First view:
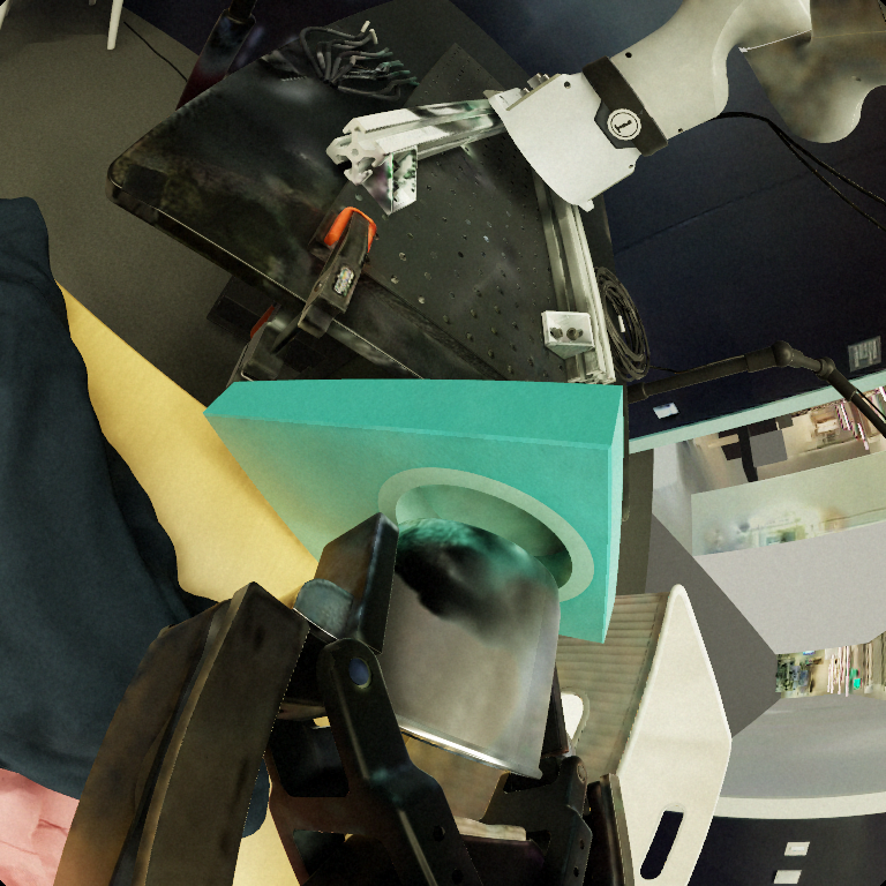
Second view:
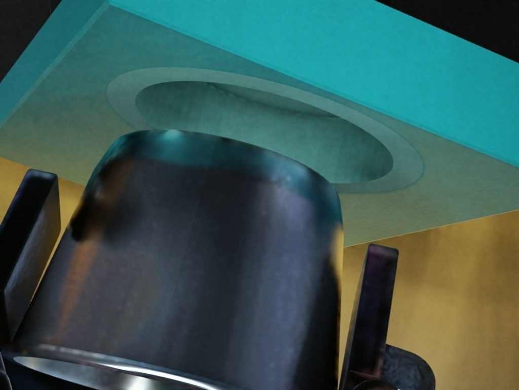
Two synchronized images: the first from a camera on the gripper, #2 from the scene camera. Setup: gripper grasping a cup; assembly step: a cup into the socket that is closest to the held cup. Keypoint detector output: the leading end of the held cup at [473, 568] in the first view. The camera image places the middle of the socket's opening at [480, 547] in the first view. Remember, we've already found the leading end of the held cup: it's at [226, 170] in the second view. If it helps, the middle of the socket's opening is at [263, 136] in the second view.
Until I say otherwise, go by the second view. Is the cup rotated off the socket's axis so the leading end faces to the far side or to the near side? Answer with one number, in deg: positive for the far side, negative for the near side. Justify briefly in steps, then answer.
If it were straight, the cup would be seen about 75° from end-on
It's seen about 74° from end-on
Its tail end leans 75 - 74 = 1° to the near side, so its leading end points to the far side
Answer: 1
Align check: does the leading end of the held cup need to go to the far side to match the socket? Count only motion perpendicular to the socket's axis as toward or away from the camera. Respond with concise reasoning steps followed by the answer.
The second view: leading end at [226, 170], socket at [263, 136]
The first view: leading end at [473, 568], socket at [480, 547]
Let g be the gap along the axis, d the offset away from the second view's camera, and s the offset to the right in the second view
s ≈ -6.7 mm
In the second view it looks 10.4 mm out along the axis: 0.96 g + 0.29 d = 10.4
In the first view it looks 0.7 mm across the axis (right is positive): -0.73 d + 0.68 s = 0.7
Solving: g = 13.0 mm, d = -7.2 mm
Answer: yes
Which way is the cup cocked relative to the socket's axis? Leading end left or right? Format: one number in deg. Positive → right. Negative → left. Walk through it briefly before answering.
Leading end at [226, 170]
50 mm back along its center line: [177, 372]
If it were straight, that would be at [172, 371]
The difference has a component of 4.7 px right
At about 4.3 px/mm, that's 4.7 / 4.3 = 1.1 mm
Its tail end leans asin(1.1 / 50) = 1° that way, so its leading end points left
Answer: -1
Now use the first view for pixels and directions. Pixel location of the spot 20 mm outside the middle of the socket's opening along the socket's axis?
[458, 595]
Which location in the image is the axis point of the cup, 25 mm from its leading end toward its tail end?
[443, 638]
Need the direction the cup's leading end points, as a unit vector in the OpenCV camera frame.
[0.38, -0.69, 0.61]
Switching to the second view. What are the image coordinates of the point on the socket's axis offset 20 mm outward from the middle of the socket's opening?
[243, 211]
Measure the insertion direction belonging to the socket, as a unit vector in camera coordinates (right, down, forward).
[0.24, -0.94, 0.25]
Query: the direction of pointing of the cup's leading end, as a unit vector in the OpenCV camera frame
[0.22, -0.94, 0.26]
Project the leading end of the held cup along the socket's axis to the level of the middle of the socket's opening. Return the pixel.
[239, 121]
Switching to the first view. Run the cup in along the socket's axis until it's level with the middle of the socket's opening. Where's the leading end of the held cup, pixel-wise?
[487, 536]
